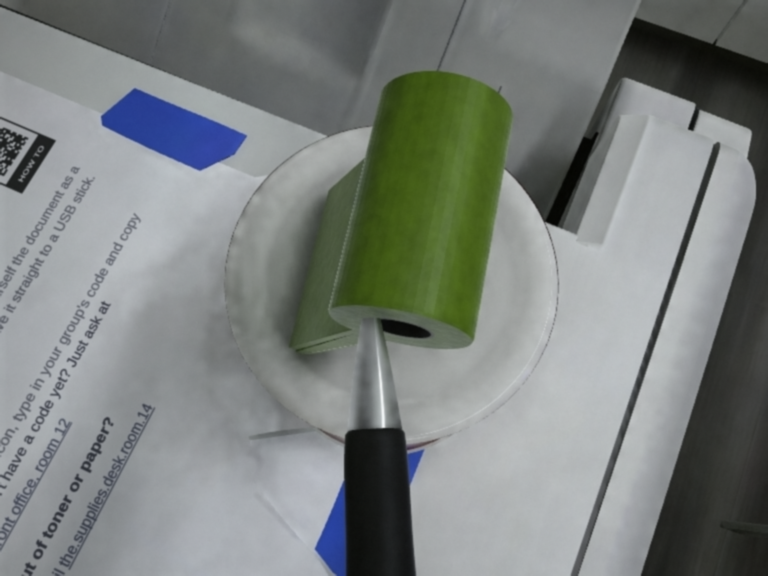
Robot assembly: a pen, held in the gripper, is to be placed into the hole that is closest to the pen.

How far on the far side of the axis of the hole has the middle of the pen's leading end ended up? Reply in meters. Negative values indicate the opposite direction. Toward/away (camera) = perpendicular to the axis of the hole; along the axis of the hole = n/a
-0.009

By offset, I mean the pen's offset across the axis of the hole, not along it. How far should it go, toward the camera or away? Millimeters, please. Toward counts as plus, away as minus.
-9 mm

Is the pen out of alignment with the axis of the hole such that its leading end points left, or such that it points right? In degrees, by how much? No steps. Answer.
left, 14°

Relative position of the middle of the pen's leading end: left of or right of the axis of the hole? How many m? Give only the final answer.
left, 0.006 m

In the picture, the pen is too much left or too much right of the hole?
Too much left
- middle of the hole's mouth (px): [400, 328]
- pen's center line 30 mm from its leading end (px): [377, 499]
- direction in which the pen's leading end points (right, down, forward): [-0.04, -0.96, 0.27]
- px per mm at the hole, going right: 5.3
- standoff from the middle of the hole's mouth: 0.002 m
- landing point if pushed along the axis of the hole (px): [372, 311]
